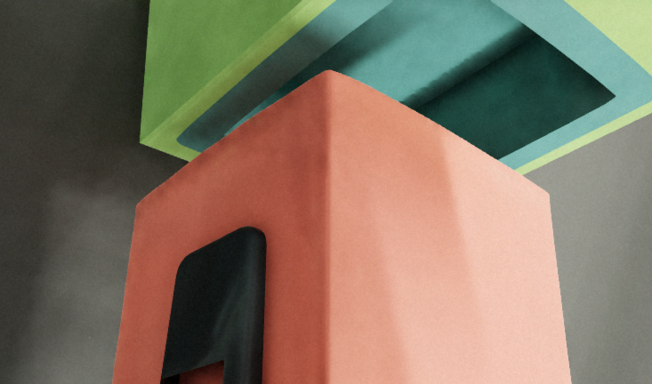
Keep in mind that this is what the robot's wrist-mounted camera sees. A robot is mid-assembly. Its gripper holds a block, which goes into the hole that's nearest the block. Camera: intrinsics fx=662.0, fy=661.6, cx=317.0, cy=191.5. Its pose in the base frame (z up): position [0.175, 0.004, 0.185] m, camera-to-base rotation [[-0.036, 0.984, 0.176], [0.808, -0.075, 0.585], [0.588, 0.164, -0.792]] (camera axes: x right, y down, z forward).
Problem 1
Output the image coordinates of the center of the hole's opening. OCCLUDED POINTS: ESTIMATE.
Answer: (417, 116)
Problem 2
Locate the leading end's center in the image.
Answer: (336, 197)
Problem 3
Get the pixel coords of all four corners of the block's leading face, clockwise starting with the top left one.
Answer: (130, 203), (338, 52), (550, 191), (334, 280)
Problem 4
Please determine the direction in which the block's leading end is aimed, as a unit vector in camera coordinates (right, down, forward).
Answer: [0.01, -0.86, 0.51]
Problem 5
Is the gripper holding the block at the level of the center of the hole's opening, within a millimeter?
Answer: No
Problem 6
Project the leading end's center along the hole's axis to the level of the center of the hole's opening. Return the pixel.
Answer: (328, 124)
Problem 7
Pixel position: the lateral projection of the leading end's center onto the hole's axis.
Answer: (430, 189)
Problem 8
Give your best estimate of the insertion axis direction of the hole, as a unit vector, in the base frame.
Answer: [-0.76, 0.30, -0.57]
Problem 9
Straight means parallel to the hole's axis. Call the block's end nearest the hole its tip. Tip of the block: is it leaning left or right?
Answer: Right.
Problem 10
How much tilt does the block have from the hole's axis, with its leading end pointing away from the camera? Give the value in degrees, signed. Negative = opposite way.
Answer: 2
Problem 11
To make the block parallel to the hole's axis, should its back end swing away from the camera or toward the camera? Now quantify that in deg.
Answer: Away, 2 deg
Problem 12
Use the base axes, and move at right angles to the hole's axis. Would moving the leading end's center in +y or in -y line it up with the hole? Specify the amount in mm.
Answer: +y, 16 mm
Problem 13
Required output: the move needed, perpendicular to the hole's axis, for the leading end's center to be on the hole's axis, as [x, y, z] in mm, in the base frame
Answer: [-2.3, 16.4, 11.6]
